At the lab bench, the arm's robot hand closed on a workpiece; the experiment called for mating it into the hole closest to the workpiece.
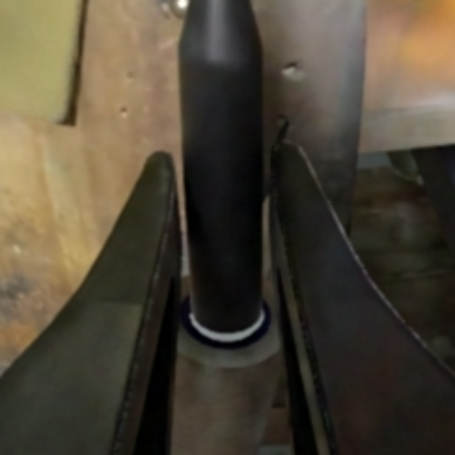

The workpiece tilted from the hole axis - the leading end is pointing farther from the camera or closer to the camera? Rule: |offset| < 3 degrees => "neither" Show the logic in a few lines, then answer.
If it were straight, the workpiece would be seen about 35° from end-on
It's seen about 43° from end-on
Its rear end leans 43 - 35 = 8° farther from the camera, so its leading end points closer to the camera
Final answer: Closer
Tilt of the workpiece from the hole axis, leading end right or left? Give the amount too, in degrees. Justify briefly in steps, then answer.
Leading end at (227, 322)
50 mm back along its center line: (221, 96)
If it were straight, that would be at (254, 121)
The difference has a component of 36.6 px left
At about 6.9 px/mm, that's 36.6 / 6.9 = 5.3 mm
Its rear end leans asin(5.3 / 50) = 6° that way, so its leading end points right
Final answer: Right, 6 degrees
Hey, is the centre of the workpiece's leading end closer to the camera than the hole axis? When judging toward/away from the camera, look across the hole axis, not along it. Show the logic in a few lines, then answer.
Leading end at (227, 322), hole at (225, 314)
Gap along the axis ≈ 1.6 mm
Pushed straight in, it lands at (226, 326)
Its miss has a component of 12.0 px closer to the camera
Scale that way ≈ 3.97 px/mm
Offset = 12.0 / 3.97 = 3.0 mm
Final answer: Yes
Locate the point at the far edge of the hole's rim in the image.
(229, 285)
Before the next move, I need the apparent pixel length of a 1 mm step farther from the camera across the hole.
3.9
